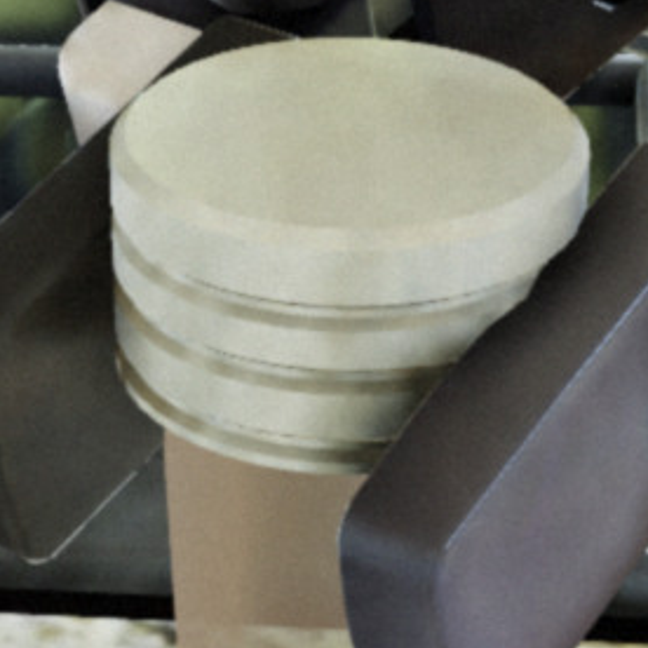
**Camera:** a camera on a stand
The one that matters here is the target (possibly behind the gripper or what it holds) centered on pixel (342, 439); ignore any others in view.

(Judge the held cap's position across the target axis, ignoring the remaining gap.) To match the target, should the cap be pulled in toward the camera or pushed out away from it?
Pulled in
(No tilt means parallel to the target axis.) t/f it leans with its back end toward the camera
false
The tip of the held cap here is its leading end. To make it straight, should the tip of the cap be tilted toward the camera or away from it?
The tip should be tilted 9.4° away from the camera.
